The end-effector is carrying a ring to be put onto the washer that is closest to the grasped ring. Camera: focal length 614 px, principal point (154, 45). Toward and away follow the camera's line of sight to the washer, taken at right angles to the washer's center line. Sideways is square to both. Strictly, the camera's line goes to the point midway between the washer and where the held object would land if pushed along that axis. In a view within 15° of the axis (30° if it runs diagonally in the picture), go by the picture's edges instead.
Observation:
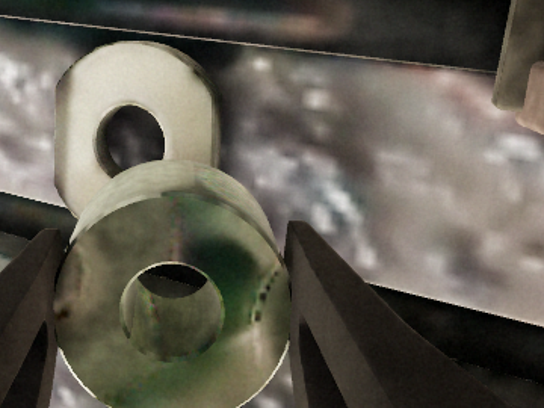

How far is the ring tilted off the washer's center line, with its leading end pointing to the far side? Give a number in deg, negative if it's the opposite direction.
15.1
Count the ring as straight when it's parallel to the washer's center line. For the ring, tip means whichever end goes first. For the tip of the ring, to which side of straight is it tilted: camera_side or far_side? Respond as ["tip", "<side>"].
["tip", "far_side"]
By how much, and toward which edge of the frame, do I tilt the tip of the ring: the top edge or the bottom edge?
15.0° toward the bottom edge
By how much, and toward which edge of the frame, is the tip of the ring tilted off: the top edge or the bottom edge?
15.0° toward the top edge
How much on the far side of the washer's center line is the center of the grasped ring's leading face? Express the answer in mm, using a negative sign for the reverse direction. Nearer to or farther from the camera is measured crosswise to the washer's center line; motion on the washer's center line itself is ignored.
-2.5
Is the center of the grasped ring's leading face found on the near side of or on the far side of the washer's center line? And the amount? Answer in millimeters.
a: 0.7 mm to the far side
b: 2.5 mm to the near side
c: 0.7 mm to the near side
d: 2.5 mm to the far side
b
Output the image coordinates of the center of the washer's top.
(128, 143)
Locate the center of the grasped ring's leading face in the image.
(172, 258)
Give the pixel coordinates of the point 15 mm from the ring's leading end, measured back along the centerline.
(172, 295)
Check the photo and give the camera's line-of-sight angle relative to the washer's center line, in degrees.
26.9
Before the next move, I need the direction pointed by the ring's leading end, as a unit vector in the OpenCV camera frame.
[0.04, -0.09, 1.00]
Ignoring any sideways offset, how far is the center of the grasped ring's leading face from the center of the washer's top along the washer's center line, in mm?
12.0 mm
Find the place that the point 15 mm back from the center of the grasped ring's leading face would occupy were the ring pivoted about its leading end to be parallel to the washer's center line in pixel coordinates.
(141, 285)
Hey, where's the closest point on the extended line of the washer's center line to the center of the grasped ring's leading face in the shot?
(103, 152)
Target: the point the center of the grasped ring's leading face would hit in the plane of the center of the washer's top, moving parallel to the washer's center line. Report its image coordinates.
(193, 240)
